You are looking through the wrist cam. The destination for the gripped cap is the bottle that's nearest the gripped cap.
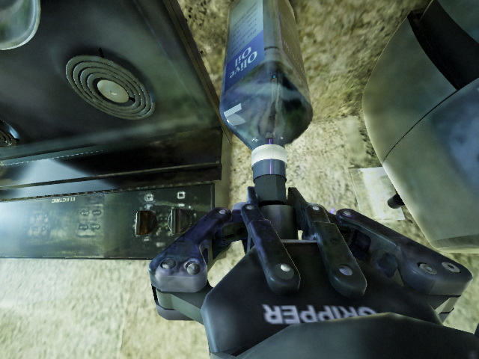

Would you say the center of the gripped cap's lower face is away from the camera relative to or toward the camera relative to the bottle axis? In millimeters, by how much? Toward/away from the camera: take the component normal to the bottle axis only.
Unclear from this view: probably between 5.0 mm toward and 7.0 mm away. I'd look again from closer, or from another side.
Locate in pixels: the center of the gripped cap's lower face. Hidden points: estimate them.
(275, 210)
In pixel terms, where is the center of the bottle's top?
(271, 205)
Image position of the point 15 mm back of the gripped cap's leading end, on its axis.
(276, 228)
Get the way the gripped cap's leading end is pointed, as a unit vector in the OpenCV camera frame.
[0.02, -0.91, 0.42]
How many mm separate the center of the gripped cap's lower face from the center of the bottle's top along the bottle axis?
3.5 mm
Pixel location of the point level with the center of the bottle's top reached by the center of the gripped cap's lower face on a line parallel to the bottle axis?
(275, 206)
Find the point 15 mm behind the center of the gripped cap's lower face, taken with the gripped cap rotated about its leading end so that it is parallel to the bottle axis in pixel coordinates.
(276, 228)
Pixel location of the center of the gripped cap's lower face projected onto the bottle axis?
(271, 209)
